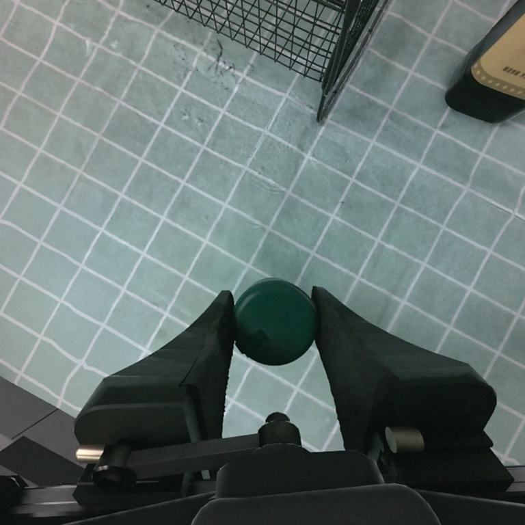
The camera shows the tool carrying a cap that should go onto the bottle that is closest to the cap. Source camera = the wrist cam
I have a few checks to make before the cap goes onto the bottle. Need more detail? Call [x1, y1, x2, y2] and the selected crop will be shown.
[170, 230, 350, 410]
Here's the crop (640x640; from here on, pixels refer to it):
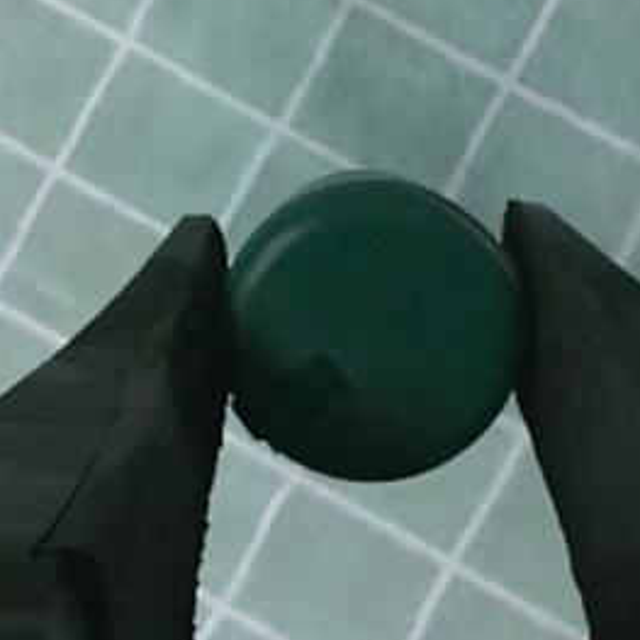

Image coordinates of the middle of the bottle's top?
[353, 378]

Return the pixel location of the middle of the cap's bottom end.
[363, 283]

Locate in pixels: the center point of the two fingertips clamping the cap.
[364, 262]

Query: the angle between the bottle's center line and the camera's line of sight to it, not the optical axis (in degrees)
15.6 degrees

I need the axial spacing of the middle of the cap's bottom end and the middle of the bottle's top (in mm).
3.1 mm

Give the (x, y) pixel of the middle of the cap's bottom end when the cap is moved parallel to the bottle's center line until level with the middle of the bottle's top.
[363, 279]

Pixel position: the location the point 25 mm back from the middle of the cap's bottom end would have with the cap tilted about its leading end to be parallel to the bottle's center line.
[366, 319]

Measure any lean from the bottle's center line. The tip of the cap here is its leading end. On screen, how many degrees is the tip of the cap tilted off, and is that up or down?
7.9°, up

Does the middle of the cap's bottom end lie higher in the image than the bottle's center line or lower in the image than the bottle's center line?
higher

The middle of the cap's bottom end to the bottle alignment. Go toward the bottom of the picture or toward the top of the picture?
down

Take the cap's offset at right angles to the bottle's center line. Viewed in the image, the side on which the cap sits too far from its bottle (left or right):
Right

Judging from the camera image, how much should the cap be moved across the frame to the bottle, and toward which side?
1.6 mm toward the left

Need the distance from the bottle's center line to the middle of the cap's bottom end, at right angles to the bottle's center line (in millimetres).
14.5 mm
